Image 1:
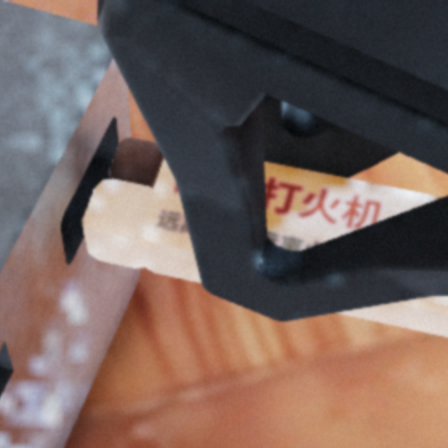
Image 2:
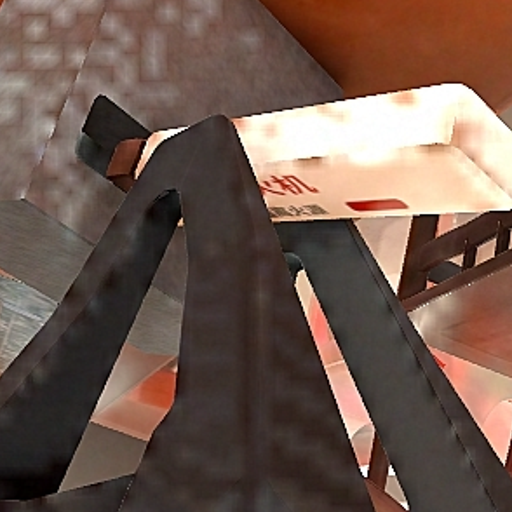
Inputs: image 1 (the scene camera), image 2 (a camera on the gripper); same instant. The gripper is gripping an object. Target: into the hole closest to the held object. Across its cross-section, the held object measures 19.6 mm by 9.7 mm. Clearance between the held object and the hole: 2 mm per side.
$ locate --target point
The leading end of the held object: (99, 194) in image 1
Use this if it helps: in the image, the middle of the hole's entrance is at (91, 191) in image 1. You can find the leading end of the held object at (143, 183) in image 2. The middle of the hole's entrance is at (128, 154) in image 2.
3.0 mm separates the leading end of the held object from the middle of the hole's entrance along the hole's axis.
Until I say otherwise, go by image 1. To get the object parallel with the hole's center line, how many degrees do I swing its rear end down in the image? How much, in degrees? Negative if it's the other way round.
5
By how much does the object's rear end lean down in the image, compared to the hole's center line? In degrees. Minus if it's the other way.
-5
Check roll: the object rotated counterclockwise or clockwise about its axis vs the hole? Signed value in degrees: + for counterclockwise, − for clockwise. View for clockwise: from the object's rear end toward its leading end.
1
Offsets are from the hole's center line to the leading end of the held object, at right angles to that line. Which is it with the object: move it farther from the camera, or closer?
Move it farther from the camera, 6 mm.
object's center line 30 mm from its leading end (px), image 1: (283, 233)
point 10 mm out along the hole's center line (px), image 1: (148, 207)
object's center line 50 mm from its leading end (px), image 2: (357, 160)
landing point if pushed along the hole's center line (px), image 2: (132, 184)
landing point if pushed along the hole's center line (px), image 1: (81, 189)
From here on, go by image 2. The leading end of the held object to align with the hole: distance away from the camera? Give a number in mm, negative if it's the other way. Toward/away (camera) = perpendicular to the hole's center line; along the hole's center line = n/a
0
